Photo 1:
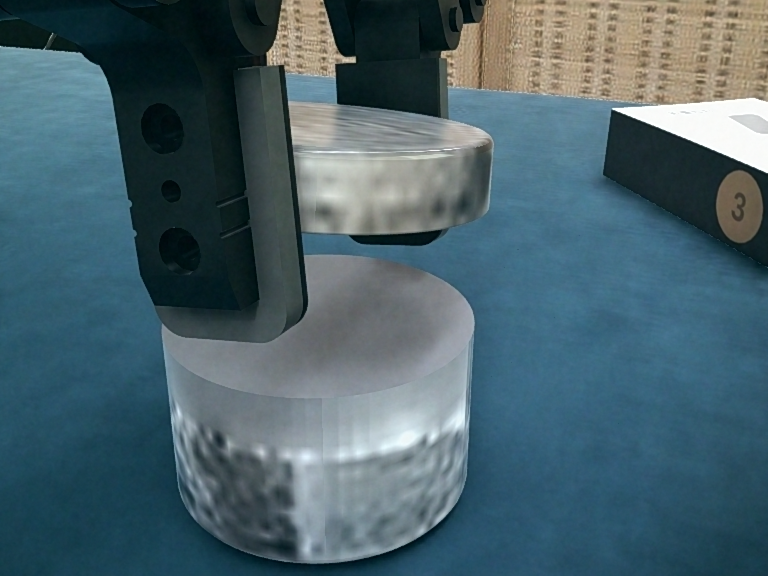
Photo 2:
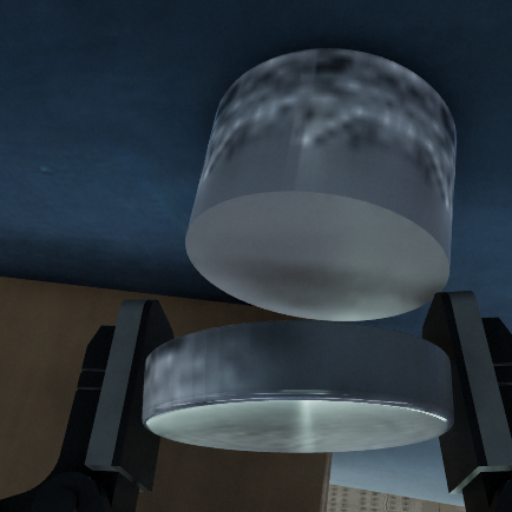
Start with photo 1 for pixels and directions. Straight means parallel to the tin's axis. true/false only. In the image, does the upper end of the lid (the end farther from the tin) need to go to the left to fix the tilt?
true
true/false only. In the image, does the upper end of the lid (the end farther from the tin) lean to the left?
false
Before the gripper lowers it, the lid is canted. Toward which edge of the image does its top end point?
Right
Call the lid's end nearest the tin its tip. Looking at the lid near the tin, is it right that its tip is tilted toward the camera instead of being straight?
Yes
